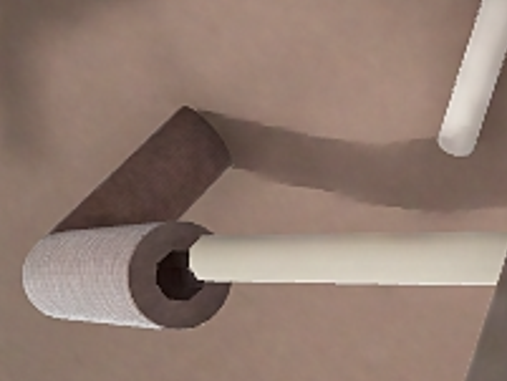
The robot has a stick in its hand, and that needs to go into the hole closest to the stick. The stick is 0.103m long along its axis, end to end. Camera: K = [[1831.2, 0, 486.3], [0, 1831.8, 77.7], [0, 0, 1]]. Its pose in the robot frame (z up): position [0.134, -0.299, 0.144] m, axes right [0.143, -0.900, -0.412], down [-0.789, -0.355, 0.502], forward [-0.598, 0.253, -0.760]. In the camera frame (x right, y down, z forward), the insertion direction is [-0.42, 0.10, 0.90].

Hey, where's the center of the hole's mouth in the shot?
[180, 275]
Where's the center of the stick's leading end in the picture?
[207, 258]
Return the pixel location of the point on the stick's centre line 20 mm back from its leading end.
[339, 258]
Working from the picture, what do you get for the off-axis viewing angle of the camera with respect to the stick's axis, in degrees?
35.4
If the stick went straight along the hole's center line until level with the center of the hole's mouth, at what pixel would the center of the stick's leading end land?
[181, 259]
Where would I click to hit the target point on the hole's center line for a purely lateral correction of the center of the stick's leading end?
[207, 275]
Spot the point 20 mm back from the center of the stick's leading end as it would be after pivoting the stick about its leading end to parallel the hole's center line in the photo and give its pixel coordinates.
[273, 256]
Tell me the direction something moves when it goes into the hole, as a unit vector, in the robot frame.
[-0.68, 0.57, -0.46]
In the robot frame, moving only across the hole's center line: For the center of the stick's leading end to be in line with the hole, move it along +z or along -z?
+z
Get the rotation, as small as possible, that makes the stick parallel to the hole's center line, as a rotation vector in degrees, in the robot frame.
[-14, -7, 11]
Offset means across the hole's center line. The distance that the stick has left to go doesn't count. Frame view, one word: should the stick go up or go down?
down
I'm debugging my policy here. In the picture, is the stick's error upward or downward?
Upward
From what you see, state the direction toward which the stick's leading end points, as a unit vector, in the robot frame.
[-0.58, 0.78, -0.22]
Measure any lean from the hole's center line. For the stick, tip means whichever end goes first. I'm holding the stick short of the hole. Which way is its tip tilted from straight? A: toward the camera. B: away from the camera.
A
